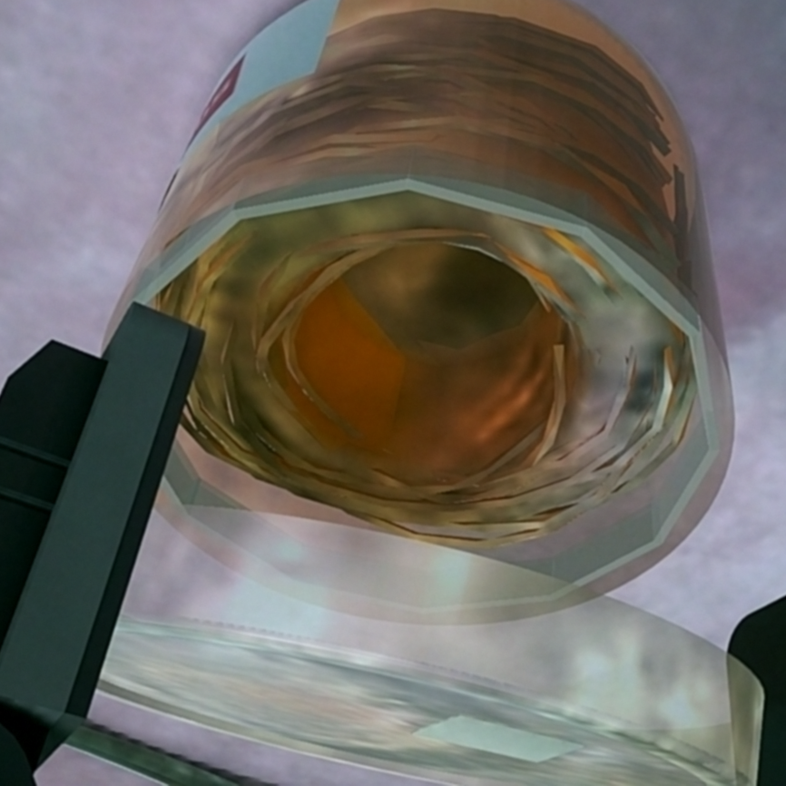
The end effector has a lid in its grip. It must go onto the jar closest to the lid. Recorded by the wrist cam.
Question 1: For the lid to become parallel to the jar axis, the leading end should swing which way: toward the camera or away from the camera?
Away
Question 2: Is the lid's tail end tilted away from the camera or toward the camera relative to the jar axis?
Away
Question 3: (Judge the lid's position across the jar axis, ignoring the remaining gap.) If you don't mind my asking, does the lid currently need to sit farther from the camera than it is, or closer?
closer
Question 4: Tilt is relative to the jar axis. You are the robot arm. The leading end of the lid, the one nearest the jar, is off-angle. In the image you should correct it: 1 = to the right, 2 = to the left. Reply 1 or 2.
2
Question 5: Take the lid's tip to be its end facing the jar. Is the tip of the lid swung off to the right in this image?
Yes.
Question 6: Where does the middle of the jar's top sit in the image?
x=417, y=433
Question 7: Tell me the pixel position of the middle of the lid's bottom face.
x=391, y=638
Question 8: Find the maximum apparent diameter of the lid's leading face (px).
759 px
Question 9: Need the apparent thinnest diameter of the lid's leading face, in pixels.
158 px
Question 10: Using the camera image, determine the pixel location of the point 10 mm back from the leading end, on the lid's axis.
x=372, y=722
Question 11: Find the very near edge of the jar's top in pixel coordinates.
x=452, y=186
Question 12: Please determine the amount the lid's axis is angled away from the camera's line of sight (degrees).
78.8 deg
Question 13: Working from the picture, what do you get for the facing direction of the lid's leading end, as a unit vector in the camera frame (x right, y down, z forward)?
[0.19, -0.88, 0.44]
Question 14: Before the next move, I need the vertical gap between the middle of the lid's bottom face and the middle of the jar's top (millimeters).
27.3 mm
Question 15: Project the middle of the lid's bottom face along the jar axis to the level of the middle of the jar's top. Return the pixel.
x=415, y=471
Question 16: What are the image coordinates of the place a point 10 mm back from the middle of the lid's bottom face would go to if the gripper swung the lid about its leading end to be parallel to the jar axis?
x=381, y=712
